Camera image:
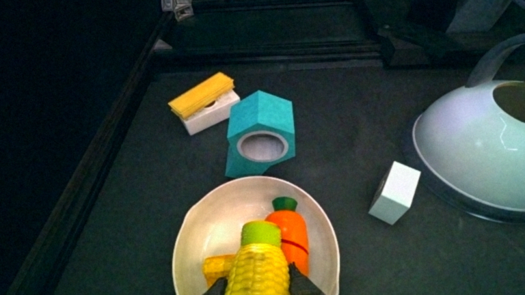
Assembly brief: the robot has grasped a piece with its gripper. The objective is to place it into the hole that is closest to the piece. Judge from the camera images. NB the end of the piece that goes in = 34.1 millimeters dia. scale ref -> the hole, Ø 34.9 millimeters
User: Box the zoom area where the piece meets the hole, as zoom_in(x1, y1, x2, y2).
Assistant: zoom_in(50, 55, 290, 295)
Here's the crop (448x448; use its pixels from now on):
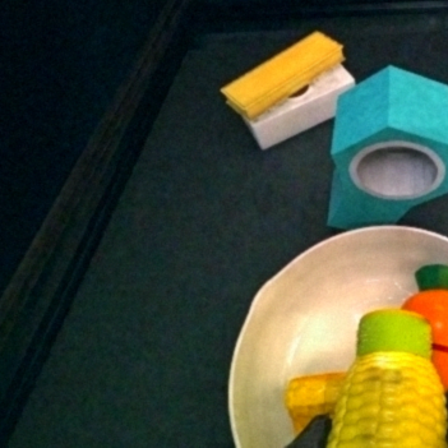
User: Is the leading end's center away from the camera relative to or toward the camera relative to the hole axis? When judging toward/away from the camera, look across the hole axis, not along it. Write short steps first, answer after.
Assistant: Leading end at (394, 322), hole at (397, 172)
Gap along the axis ≈ 63.8 mm
Pushed straight in, it lands at (396, 176)
Its miss has a component of 3.5 px away from the camera
Scale that way ≈ 1.4 px/mm
Offset = 3.5 / 1.4 = 2.5 mm
Final answer: away
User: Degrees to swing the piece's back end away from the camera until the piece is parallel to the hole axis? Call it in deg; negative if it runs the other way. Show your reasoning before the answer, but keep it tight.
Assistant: Leading end at (394, 322)
30 mm back along its center line: (391, 418)
If it were straight, that would be at (393, 419)
The difference has a component of 0.5 px toward the camera
At about 0.59 px/mm, that's 0.5 / 0.59 = 0.8 mm
Its back end leans asin(0.8 / 30) = 2° that way, so its leading end points away from the camera
Final answer: 2
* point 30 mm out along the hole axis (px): (396, 234)
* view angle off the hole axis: 53°
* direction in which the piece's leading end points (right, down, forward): [0.03, -0.78, 0.63]
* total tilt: 2°
